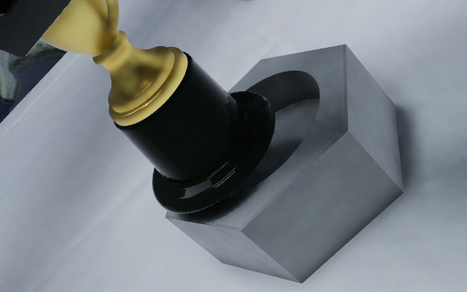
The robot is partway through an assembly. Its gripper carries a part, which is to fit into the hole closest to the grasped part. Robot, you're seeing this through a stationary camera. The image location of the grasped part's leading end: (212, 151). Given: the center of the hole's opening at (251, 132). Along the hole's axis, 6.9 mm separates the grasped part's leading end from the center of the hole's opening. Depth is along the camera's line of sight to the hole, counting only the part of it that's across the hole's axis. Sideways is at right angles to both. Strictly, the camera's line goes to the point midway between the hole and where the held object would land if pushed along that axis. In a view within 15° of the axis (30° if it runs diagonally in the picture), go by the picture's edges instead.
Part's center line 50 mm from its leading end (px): (106, 44)
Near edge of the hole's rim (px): (285, 161)
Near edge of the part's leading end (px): (242, 183)
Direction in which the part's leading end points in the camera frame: [0.62, 0.59, 0.52]
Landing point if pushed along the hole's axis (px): (226, 164)
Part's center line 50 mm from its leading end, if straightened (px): (99, 47)

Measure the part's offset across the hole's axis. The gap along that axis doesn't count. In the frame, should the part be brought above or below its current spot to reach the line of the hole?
Above

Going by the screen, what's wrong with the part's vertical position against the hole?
It's low

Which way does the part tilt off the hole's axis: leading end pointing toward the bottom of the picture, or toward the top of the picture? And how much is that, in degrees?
Down, 2 degrees

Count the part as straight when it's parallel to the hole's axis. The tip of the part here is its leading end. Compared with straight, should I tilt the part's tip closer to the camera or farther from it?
Closer to the camera.

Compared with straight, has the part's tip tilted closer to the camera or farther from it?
Farther from the camera.
